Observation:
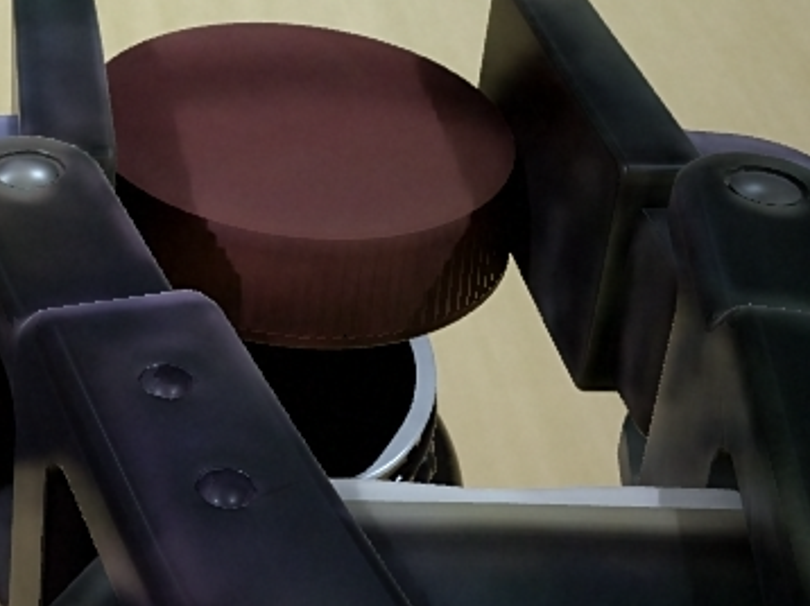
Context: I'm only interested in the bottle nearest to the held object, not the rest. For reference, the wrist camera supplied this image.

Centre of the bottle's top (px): [268, 353]
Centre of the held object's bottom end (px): [283, 214]
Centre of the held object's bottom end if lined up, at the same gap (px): [288, 192]
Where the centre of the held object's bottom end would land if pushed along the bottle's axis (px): [263, 374]
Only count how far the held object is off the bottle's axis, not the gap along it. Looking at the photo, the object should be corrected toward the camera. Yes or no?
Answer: No
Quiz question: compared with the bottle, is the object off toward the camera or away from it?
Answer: Toward it
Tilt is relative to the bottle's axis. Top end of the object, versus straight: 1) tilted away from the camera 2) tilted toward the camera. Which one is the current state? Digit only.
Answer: 1
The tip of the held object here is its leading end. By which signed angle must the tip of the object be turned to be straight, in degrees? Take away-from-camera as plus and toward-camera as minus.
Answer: +16°
